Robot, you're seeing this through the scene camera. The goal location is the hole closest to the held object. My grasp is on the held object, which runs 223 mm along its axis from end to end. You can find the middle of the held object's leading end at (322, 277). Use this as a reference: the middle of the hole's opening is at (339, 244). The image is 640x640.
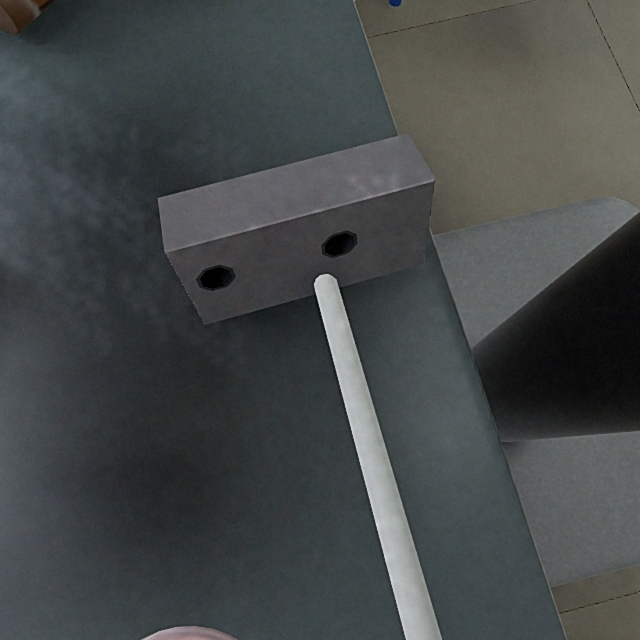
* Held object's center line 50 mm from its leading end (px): (388, 455)
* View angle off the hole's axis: 50°
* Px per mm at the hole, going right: 3.5
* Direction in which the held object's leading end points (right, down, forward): [-0.27, -0.79, 0.55]
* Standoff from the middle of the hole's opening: 1.2 cm
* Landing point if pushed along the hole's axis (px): (311, 244)

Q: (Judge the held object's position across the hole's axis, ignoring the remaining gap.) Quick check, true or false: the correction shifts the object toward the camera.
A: False

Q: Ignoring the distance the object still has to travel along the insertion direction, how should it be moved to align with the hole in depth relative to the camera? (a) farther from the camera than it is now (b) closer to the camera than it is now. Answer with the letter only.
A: a
